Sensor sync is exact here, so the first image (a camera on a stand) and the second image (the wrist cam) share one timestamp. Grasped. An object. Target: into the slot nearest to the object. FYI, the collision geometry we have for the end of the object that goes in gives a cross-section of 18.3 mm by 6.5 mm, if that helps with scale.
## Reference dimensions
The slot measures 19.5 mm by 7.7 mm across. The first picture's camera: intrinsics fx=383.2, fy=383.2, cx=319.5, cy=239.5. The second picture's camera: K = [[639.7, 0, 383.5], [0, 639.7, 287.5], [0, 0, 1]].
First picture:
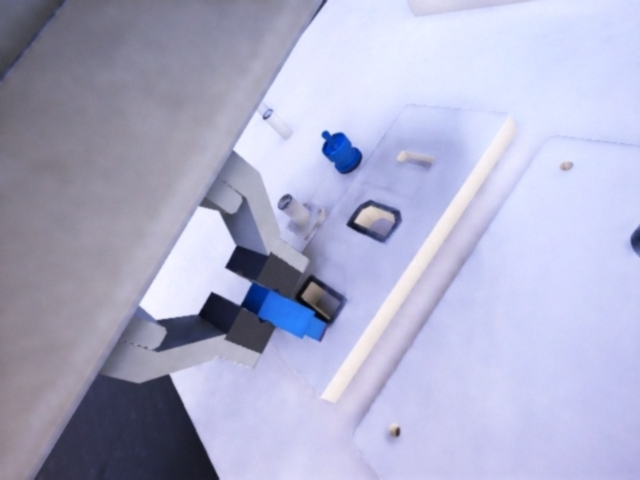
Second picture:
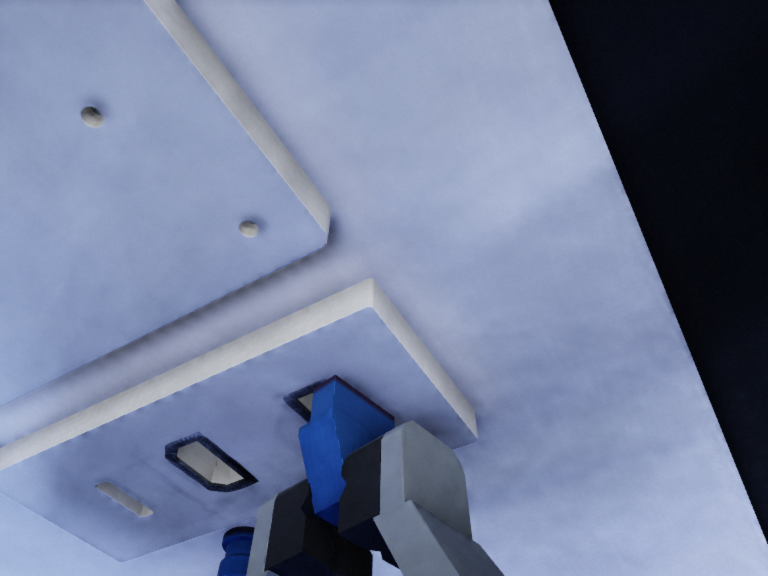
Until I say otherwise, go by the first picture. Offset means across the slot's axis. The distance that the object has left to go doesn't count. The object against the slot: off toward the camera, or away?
toward the camera
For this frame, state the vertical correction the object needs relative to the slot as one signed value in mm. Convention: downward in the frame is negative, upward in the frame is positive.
+10.2 mm
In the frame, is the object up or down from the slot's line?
It's down from the line in the frame.
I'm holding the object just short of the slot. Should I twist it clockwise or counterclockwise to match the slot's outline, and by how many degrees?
Clockwise, 11.5 degrees.
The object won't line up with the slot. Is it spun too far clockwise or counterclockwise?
It's spun 11.5° too far counterclockwise.
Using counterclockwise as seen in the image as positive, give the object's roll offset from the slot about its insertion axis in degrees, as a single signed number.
11.5
